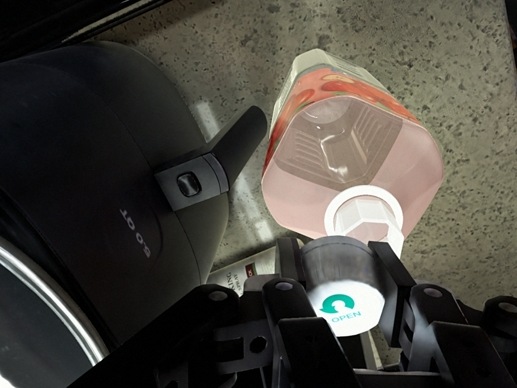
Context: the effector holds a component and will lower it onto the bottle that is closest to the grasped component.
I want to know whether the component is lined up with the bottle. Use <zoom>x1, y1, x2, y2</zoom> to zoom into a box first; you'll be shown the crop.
<zoom>230, 120, 450, 340</zoom>
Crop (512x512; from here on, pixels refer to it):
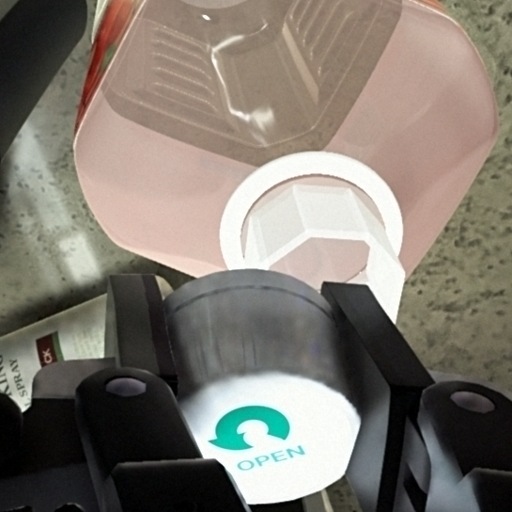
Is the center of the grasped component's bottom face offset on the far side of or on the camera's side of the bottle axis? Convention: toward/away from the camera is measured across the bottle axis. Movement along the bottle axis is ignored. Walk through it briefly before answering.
Leading end at (240, 340), bottle at (328, 294)
Gap along the axis ≈ 6.6 mm
Pushed straight on, it lands at (236, 318)
Its miss has a component of 4.3 px away from the camera
Scale that way ≈ 5.16 px/mm
Offset = 4.3 / 5.16 = 0.8 mm
Answer: far side
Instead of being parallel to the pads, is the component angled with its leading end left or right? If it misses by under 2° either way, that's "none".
none
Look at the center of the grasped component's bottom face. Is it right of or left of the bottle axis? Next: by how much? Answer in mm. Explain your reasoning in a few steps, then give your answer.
Leading end at (240, 340), bottle at (328, 294)
Gap along the axis ≈ 6.6 mm
Pushed straight on, it lands at (236, 318)
Its miss has a component of 94.8 px left
Scale that way ≈ 6.08 px/mm
Offset = 94.8 / 6.08 = 15.6 mm
Answer: left, 15.6 mm
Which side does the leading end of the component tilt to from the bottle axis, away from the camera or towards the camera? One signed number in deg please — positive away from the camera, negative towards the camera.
-12
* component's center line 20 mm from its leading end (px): (255, 439)
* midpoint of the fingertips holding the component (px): (231, 334)
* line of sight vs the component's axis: 46°
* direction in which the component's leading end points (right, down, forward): [0.03, -0.59, 0.81]
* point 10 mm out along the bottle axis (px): (339, 327)
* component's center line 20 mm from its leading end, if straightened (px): (253, 417)
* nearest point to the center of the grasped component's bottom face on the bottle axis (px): (335, 315)
